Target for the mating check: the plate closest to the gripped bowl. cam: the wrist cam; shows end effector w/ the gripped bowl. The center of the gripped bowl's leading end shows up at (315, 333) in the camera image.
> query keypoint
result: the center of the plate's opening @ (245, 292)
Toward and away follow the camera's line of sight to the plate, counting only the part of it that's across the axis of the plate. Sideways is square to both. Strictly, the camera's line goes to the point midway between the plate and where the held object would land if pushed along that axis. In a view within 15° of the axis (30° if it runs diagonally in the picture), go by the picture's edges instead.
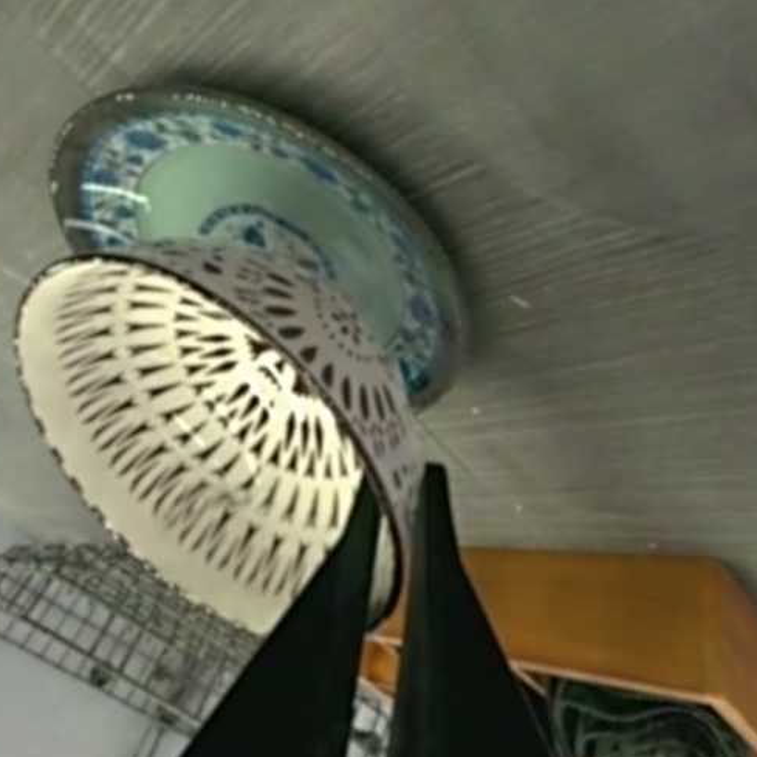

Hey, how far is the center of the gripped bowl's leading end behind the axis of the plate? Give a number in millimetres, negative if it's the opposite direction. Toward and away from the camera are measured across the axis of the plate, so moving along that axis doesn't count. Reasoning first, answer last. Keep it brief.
Leading end at (315, 333), plate at (245, 292)
Gap along the axis ≈ 8.0 mm
Pushed straight in, it lands at (325, 314)
Its miss has a component of 22.1 px toward the viewer
Scale that way ≈ 1.66 px/mm
Offset = 22.1 / 1.66 = 13.3 mm
Answer: -13.3
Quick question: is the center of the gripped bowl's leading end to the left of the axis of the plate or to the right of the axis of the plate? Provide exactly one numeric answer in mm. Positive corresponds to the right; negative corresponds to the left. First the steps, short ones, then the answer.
Leading end at (315, 333), plate at (245, 292)
Gap along the axis ≈ 8.0 mm
Pushed straight in, it lands at (325, 314)
Its miss has a component of 79.8 px to the right
Scale that way ≈ 2.99 px/mm
Offset = 79.8 / 2.99 = 26.7 mm
Answer: 26.7
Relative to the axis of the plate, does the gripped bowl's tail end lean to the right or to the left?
left
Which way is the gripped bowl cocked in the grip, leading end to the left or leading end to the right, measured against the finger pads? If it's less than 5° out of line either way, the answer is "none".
right
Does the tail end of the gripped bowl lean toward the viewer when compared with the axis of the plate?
yes
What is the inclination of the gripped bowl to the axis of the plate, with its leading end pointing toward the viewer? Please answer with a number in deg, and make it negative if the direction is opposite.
-10
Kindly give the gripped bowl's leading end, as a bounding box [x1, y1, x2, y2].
[254, 266, 383, 394]
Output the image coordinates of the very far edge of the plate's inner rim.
(204, 375)
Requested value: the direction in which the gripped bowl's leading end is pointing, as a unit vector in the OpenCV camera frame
[0.45, -0.40, 0.80]
